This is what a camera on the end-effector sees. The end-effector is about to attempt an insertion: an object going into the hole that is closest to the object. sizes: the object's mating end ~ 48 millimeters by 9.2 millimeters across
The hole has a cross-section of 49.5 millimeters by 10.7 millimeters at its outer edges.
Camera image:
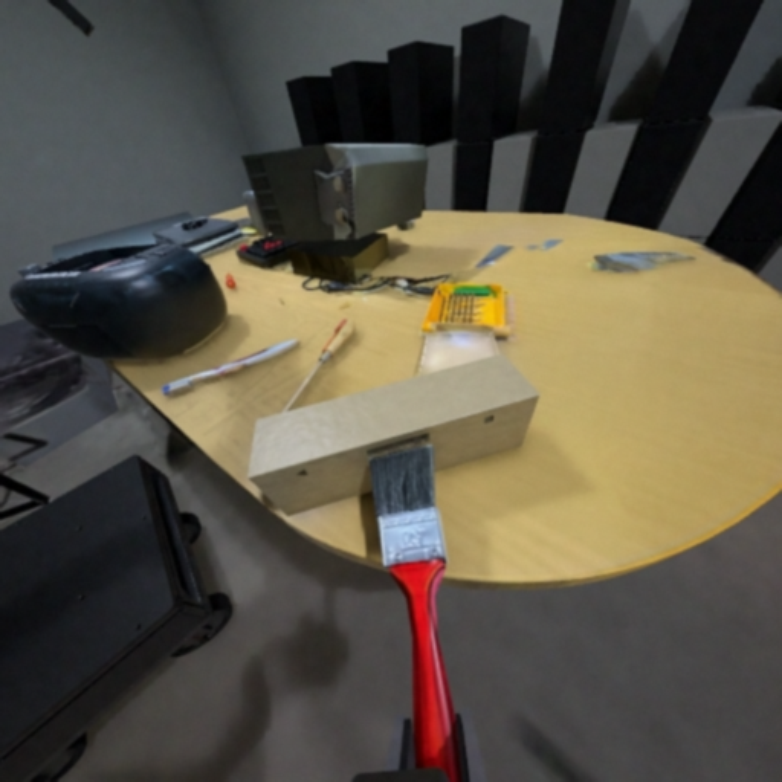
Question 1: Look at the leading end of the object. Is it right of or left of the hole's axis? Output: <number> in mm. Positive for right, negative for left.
+0.1

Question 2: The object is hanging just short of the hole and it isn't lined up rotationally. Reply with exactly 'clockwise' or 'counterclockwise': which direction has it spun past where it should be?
counterclockwise

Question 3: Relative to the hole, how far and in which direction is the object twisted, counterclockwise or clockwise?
It's twisted 11.8° counterclockwise.

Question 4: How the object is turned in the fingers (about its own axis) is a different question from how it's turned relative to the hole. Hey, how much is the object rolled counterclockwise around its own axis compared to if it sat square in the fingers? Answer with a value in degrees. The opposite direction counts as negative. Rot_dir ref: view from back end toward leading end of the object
+6.9

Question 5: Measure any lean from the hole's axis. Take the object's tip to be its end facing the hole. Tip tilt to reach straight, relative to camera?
7.9° away from the camera.

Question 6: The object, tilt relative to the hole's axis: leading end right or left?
right

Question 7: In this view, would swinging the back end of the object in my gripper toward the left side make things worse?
Yes

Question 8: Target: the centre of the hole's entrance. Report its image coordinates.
[398, 445]

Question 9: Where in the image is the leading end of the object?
[401, 453]

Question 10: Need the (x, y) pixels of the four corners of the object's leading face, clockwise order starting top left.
[368, 458], [431, 443], [434, 448], [373, 462]

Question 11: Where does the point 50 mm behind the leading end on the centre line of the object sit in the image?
[411, 527]

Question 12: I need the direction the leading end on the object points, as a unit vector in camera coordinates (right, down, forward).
[-0.10, -0.79, 0.61]

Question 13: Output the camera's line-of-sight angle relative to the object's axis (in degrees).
65.6 degrees

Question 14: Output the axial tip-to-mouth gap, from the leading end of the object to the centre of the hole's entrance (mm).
7.0 mm

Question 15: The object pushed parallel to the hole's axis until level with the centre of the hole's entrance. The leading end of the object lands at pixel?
[398, 446]
